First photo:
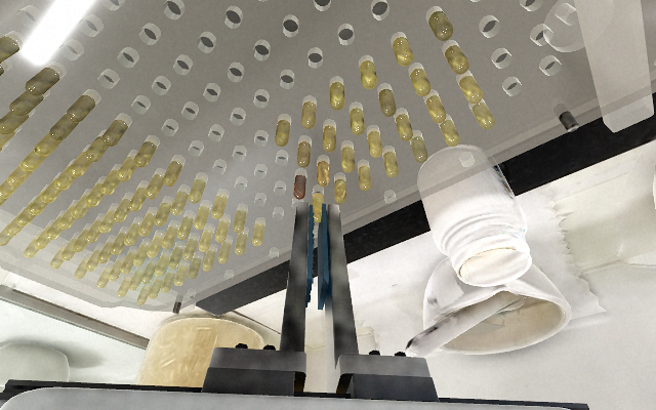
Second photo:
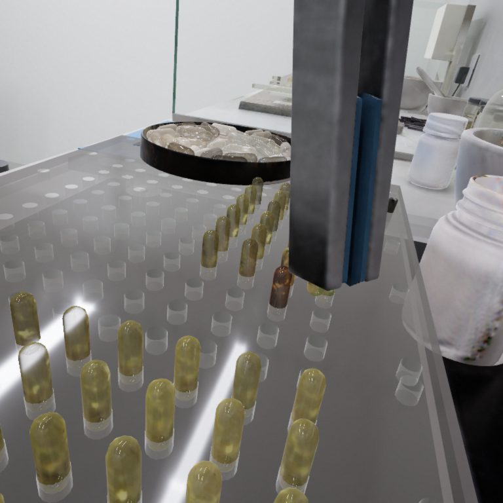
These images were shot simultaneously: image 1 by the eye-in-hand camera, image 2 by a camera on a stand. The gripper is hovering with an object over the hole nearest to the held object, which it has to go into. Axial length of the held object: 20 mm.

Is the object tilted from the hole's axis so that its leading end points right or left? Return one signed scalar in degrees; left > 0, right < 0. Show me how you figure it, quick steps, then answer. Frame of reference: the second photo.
Leading end at (314, 294)
10 mm back along its center line: (319, 269)
If it were straight, that would be at (319, 269)
The difference has a component of 0.1 px left
At about 3.05 px/mm, that's 0.1 / 3.05 = 0.0 mm
Its back end leans asin(0.0 / 10) = 0° that way
Answer: 0

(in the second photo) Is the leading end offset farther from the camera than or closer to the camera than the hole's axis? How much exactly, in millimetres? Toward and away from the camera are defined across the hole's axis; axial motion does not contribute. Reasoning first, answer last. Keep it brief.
The second photo: leading end at (314, 294), hole at (322, 313)
The first photo: leading end at (318, 194), hole at (317, 195)
Let g be the gap along the axis, d the offset away from the second photo's camera, and s the offset to the right in the second photo
s ≈ -4.0 mm
In the second photo it looks 5.6 mm out along the axis: 0.84 g + 0.55 d + 0.01 s = 5.6
In the first photo it looks -0.3 mm out along the axis: 0.7 g - 0.44 d + 0.56 s = -0.3
Solving: g = 4.7 mm, d = 3.1 mm
Answer: Farther, 3.1 mm
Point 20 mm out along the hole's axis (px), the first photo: (317, 221)
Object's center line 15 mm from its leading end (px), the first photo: (317, 214)
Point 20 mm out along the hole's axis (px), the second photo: (334, 262)
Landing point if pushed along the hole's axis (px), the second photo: (311, 306)
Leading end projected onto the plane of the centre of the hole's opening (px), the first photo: (318, 188)

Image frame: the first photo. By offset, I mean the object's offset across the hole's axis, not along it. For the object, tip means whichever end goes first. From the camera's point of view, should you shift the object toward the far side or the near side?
The far side

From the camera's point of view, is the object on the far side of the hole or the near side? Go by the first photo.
The near side
